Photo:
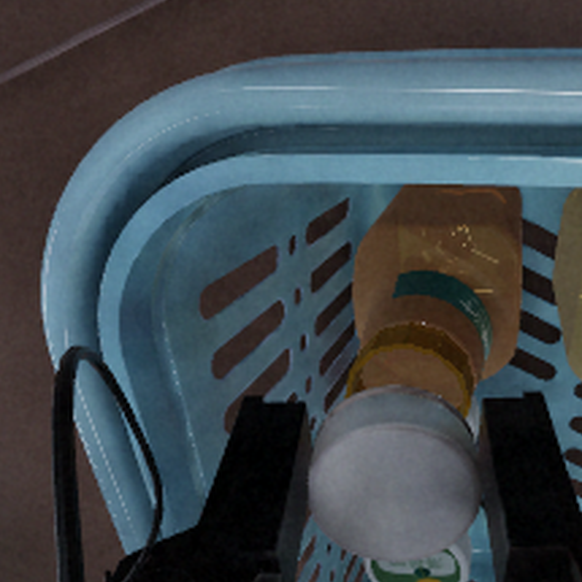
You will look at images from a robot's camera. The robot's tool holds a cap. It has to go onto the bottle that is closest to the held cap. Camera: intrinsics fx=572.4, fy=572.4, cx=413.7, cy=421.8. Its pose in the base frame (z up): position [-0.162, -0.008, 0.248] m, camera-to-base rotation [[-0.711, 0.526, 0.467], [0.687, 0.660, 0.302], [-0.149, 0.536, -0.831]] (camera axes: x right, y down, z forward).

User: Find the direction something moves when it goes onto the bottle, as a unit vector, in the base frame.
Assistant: [0.00, 0.00, -1.00]

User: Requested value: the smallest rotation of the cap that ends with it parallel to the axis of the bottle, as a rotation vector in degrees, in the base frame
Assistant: [6, 8, 0]

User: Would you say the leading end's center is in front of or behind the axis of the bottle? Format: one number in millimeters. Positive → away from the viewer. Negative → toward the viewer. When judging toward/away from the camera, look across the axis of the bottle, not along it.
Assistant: +6

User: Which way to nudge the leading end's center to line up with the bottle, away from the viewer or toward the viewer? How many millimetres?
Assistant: 6 mm toward

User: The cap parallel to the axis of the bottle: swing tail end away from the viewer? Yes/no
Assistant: yes

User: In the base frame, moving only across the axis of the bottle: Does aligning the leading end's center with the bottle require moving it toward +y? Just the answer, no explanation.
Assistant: no

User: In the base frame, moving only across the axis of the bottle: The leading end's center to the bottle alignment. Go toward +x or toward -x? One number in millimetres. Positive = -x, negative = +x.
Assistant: +4

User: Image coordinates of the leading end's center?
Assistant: x=395, y=456

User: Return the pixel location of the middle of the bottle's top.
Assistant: x=407, y=401

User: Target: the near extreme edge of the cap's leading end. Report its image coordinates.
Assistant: x=416, y=386

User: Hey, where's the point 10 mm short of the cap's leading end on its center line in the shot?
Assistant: x=394, y=481

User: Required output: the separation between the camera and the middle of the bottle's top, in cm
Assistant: 14.8 cm

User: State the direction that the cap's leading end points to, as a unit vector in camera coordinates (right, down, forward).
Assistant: [-0.02, -0.52, 0.86]

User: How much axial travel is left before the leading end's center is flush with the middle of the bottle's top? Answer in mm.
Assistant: 16 mm

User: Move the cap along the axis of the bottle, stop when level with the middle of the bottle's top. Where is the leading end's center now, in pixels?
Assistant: x=406, y=420
